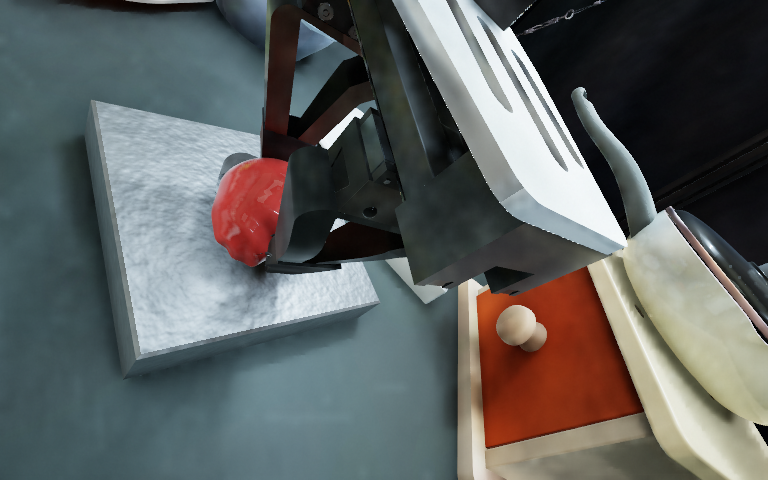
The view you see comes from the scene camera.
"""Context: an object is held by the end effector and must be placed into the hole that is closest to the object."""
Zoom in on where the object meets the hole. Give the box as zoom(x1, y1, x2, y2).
zoom(130, 0, 440, 310)
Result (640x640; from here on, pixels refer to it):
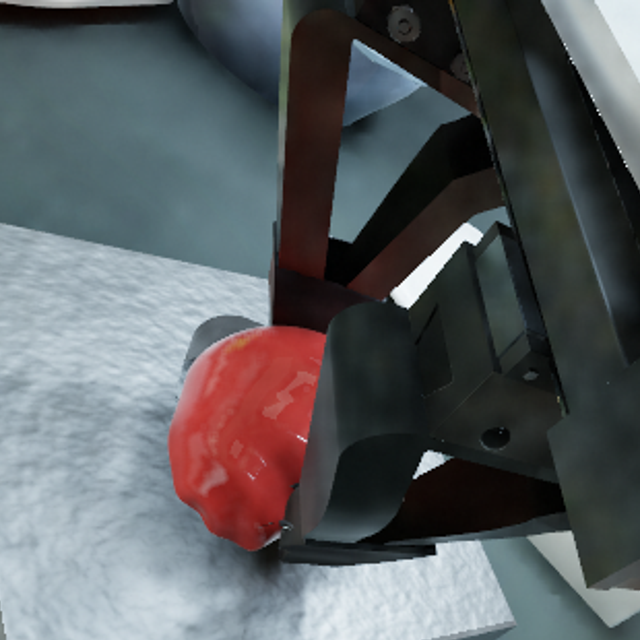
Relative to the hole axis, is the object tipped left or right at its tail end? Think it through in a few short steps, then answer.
Lower end at [284, 457]
10 mm back along its center line: [308, 435]
If it were straight, that would be at [304, 431]
The difference has a component of 5.1 px right
At about 4.84 px/mm, that's 5.1 / 4.84 = 1.1 mm
Its tail end leans asin(1.1 / 10) = 6° that way, so its lower end points left
=> Right
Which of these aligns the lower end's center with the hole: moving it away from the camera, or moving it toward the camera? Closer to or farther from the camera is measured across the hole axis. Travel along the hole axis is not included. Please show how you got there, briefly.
Lower end at [284, 457], hole at [286, 404]
Gap along the axis ≈ 8.5 mm
Pushed straight in, it lands at [268, 477]
Its miss has a component of 70.9 px toward the camera
Scale that way ≈ 2.97 px/mm
Offset = 70.9 / 2.97 = 23.9 mm
=> Away
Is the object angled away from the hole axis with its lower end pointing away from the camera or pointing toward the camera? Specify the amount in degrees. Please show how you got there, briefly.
Lower end at [284, 457]
10 mm back along its center line: [308, 435]
If it were straight, that would be at [304, 431]
The difference has a component of 0.5 px toward the camera
At about 3.22 px/mm, that's 0.5 / 3.22 = 0.2 mm
Its tail end leans asin(0.2 / 10) = 1° that way, so its lower end points away from the camera
=> Away, 1°
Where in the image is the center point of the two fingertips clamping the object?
[291, 453]
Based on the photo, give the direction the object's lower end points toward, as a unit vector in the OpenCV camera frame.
[-0.70, 0.45, 0.56]
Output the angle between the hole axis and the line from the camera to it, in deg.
47°
